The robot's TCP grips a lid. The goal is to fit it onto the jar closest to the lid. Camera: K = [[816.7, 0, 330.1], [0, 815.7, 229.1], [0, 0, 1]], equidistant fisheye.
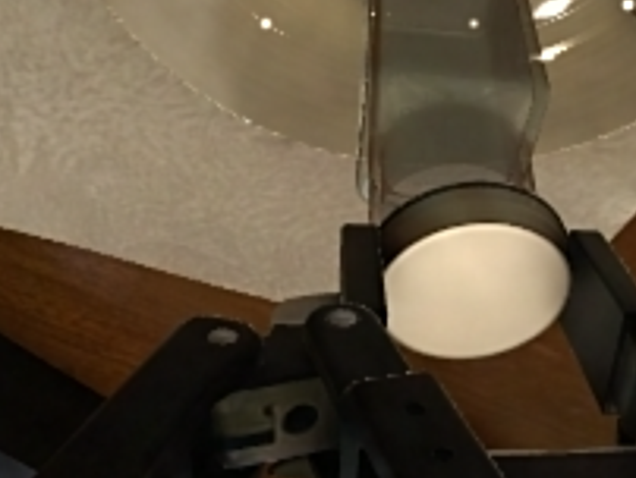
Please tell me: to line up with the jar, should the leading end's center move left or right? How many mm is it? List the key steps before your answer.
Leading end at (467, 258), jar at (453, 217)
Gap along the axis ≈ 9.1 mm
Pushed straight on, it lands at (465, 226)
Its miss has a component of 10.8 px right
Scale that way ≈ 4.54 px/mm
Offset = 10.8 / 4.54 = 2.4 mm
=> Left, 2.4 mm
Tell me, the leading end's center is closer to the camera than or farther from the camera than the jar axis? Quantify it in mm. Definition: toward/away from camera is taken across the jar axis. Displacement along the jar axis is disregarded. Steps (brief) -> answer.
Leading end at (467, 258), jar at (453, 217)
Gap along the axis ≈ 9.1 mm
Pushed straight on, it lands at (465, 226)
Its miss has a component of 9.7 px farther from the camera
Scale that way ≈ 3.04 px/mm
Offset = 9.7 / 3.04 = 3.2 mm
=> Farther, 3.2 mm
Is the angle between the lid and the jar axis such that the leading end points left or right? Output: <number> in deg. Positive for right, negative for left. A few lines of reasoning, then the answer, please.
Leading end at (467, 258)
10 mm back along its center line: (473, 292)
If it were straight, that would be at (469, 295)
The difference has a component of 4.0 px right
At about 4.85 px/mm, that's 4.0 / 4.85 = 0.8 mm
Its back end leans asin(0.8 / 10) = 5° that way, so its leading end points left
=> -5
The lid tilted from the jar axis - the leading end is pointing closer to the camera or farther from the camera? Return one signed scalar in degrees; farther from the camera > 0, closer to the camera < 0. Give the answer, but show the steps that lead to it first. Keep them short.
If it were straight, the lid would be seen about 51° from end-on
It's seen about 46° from end-on
Its back end leans 51 - 46 = 5° closer to the camera, so its leading end points farther from the camera
=> 5
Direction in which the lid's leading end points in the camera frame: [-0.01, -0.68, 0.73]
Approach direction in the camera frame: [0.06, -0.75, 0.66]
